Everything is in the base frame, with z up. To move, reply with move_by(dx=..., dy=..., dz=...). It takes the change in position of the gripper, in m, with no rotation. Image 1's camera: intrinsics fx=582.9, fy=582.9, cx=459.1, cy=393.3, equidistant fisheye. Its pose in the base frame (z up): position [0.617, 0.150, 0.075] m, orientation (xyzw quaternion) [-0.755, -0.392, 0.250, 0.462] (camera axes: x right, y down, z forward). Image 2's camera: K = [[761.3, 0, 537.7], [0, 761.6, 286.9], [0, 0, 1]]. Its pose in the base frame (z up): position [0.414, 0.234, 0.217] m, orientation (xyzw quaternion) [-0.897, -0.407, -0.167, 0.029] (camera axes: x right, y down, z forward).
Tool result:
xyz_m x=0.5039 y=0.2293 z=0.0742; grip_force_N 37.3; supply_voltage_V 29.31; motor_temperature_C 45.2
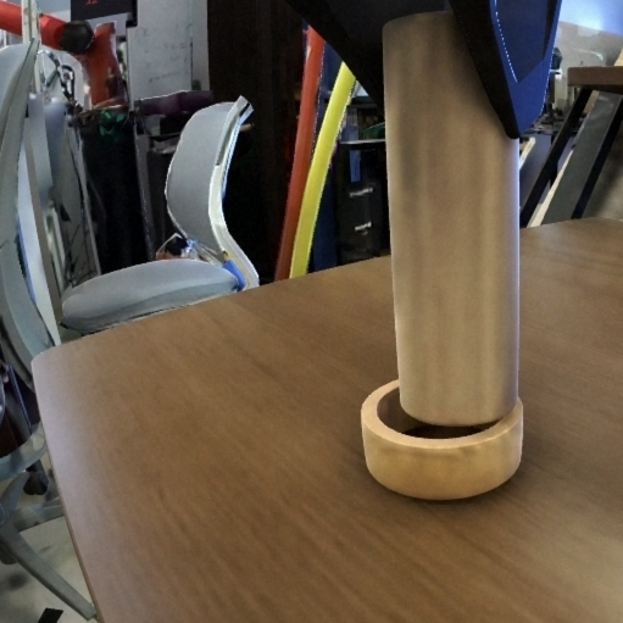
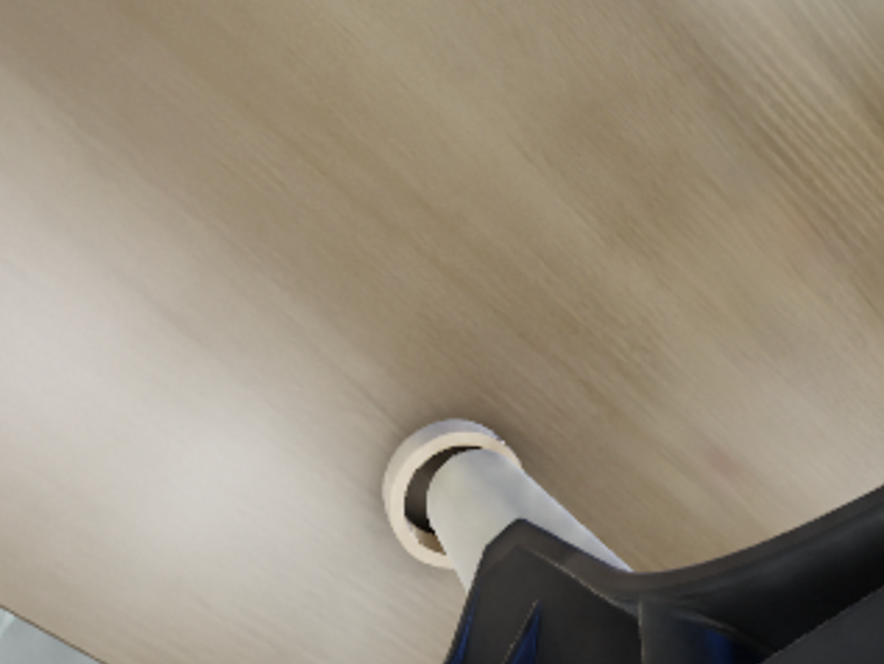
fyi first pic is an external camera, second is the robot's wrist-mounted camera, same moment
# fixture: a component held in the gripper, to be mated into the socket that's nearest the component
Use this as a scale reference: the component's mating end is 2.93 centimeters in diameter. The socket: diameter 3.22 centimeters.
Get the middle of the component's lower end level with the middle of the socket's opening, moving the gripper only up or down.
move_by(dx=0.0000, dy=0.0000, dz=-0.0011)

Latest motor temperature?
45.2 C

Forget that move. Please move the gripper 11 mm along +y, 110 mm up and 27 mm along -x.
move_by(dx=-0.0270, dy=0.0110, dz=0.1100)
